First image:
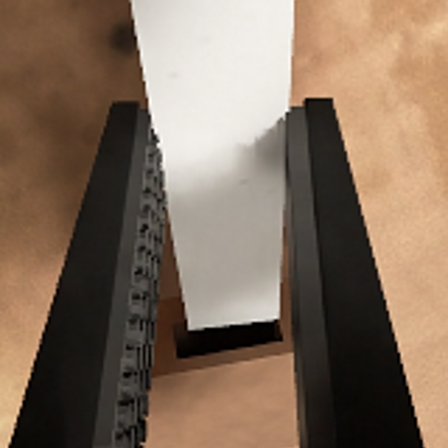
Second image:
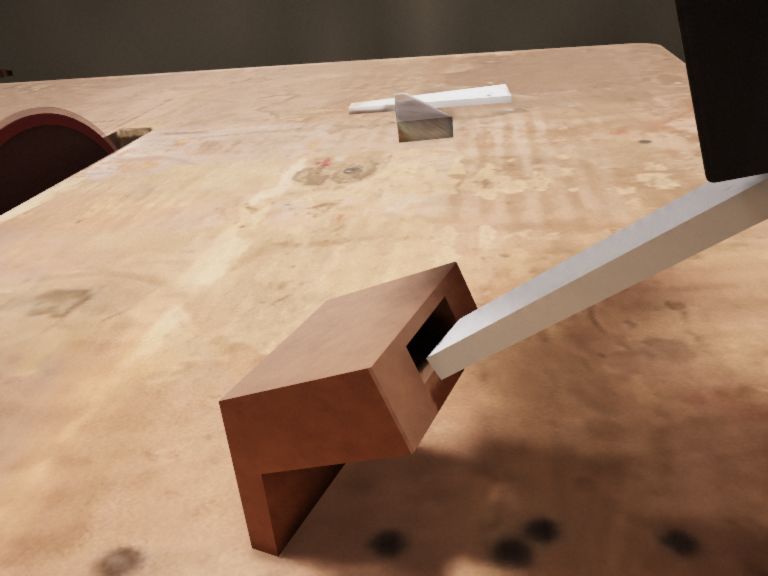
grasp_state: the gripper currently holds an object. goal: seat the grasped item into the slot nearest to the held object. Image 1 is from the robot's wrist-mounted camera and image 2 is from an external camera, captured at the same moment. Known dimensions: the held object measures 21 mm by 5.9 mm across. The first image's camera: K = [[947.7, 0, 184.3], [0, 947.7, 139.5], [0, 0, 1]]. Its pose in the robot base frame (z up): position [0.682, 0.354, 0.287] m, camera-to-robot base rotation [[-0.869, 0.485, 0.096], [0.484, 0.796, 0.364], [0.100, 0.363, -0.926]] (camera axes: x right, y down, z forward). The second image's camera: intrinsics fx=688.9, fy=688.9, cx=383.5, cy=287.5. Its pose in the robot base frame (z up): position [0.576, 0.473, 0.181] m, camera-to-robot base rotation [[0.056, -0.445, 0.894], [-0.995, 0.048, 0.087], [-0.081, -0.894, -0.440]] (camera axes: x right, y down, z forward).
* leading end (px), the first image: (232, 312)
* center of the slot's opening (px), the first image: (226, 332)
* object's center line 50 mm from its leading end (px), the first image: (225, 215)
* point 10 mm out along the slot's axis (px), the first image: (224, 307)
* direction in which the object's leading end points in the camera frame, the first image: [0.07, 0.52, 0.85]
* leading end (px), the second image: (450, 347)
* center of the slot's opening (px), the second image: (435, 337)
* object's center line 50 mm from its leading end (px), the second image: (646, 245)
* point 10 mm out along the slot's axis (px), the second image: (472, 329)
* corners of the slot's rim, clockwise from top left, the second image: (444, 296), (460, 330), (424, 384), (406, 346)
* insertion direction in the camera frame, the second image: [-0.81, 0.24, 0.54]
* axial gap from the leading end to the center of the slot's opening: 0.004 m
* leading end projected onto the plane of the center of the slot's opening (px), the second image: (436, 351)
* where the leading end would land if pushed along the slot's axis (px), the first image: (233, 322)
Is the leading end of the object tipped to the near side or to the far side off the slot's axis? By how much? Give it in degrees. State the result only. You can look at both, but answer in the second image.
far side, 5°
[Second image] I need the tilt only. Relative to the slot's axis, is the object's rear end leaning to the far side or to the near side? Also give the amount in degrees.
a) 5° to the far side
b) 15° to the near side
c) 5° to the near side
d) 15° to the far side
c
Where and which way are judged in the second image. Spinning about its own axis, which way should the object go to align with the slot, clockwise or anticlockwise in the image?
It should go anticlockwise.
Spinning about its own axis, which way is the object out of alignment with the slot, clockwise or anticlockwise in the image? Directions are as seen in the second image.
It's out clockwise.
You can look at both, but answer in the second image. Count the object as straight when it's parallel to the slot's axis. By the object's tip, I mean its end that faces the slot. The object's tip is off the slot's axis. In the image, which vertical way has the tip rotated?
Down
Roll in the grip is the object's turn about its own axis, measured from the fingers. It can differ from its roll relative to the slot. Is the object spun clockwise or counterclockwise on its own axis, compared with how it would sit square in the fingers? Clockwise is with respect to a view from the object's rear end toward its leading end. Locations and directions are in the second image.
counterclockwise
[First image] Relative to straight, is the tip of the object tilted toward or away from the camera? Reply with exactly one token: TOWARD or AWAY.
AWAY
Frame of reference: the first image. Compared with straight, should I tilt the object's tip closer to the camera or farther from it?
Closer to the camera.
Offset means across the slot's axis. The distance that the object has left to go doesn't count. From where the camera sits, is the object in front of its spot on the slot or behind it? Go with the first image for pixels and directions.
behind
